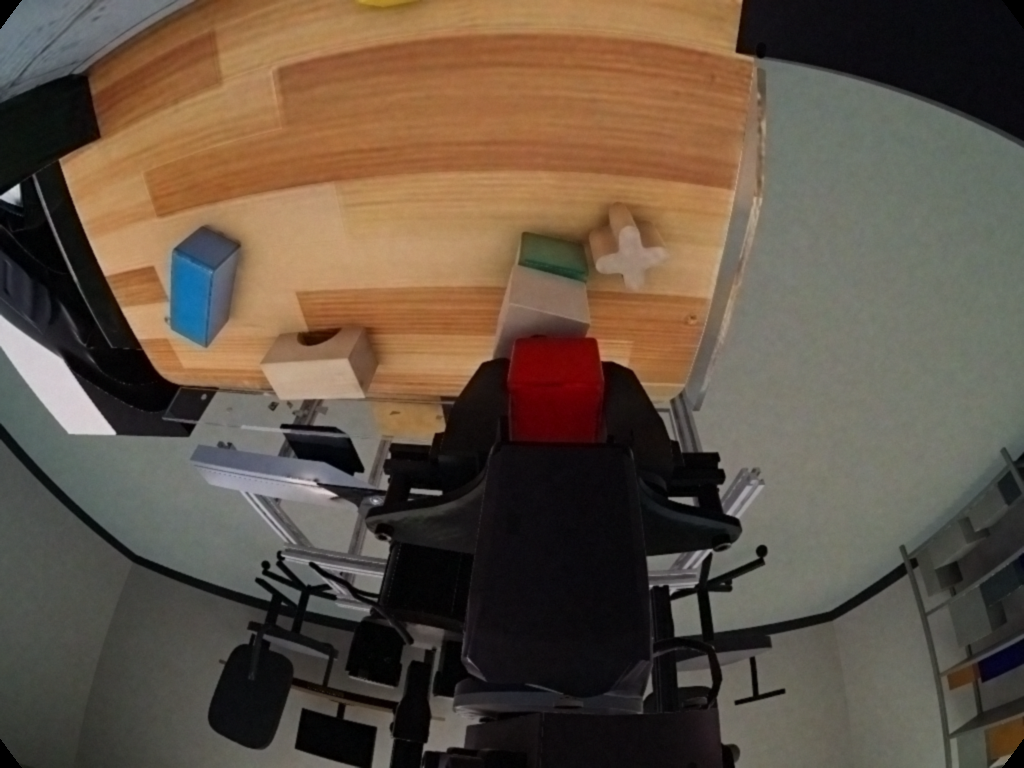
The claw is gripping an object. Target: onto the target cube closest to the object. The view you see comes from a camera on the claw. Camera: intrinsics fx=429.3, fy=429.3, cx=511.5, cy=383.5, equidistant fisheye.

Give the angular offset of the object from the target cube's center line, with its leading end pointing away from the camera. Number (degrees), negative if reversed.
9

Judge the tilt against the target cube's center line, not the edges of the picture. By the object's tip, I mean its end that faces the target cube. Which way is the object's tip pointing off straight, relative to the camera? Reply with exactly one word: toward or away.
away

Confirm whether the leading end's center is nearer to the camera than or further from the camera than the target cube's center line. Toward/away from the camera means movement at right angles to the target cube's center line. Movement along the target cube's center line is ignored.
Further

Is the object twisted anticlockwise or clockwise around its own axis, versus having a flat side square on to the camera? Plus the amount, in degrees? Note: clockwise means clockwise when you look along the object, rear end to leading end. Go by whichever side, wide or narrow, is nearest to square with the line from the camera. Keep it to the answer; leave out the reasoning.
1 degree clockwise

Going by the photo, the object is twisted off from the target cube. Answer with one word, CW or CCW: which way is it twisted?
CCW

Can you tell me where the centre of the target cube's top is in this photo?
(539, 345)

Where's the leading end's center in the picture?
(555, 371)

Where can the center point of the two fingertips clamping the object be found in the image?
(555, 382)

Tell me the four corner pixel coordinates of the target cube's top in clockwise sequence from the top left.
(508, 303), (592, 323), (566, 381), (490, 364)

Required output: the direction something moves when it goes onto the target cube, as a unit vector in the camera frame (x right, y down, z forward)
[0.06, -0.70, 0.71]

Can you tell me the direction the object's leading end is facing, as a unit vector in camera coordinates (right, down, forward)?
[0.08, -0.57, 0.81]

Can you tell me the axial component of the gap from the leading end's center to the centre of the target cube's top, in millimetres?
5.4

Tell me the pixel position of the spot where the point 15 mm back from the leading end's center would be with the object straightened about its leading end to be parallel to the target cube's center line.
(556, 401)

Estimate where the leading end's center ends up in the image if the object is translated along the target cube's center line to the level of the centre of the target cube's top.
(555, 362)
